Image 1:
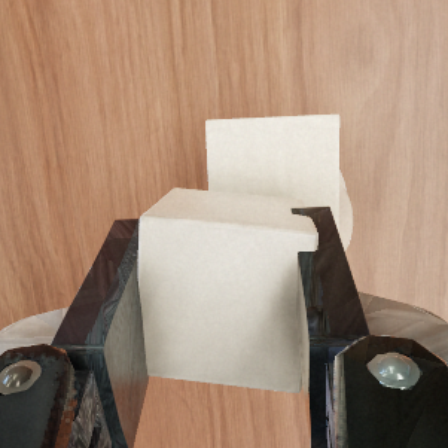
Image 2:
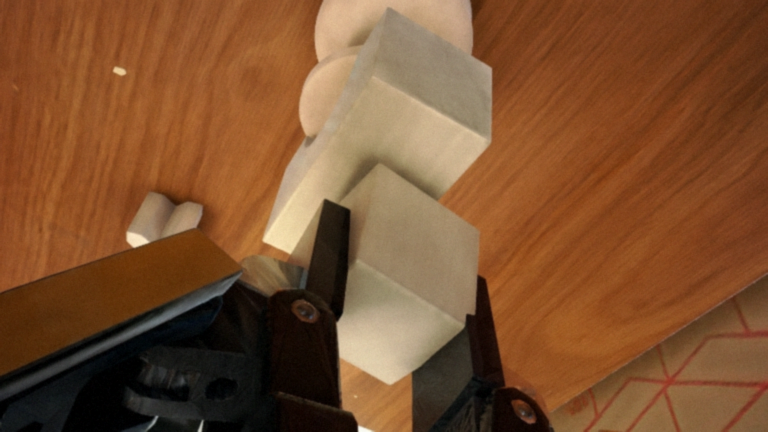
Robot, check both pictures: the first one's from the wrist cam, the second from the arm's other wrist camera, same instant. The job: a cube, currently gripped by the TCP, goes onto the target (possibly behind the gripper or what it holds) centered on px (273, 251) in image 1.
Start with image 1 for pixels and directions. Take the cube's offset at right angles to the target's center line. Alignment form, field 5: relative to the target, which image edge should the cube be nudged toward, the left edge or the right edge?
Right edge
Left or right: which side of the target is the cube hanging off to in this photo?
left
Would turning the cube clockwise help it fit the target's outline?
No.
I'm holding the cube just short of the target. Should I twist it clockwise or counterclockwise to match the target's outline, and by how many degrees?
Counterclockwise, 7 degrees.
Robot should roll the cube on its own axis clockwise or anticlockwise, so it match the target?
anticlockwise
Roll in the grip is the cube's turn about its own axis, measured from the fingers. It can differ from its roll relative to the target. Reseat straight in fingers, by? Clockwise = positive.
-8°
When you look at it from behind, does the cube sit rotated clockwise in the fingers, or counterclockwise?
clockwise
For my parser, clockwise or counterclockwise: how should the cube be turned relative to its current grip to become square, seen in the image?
counterclockwise
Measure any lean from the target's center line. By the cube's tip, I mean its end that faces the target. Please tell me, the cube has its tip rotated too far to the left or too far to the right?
Too far to the left.
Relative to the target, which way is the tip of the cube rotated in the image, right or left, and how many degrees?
Left, 2 degrees
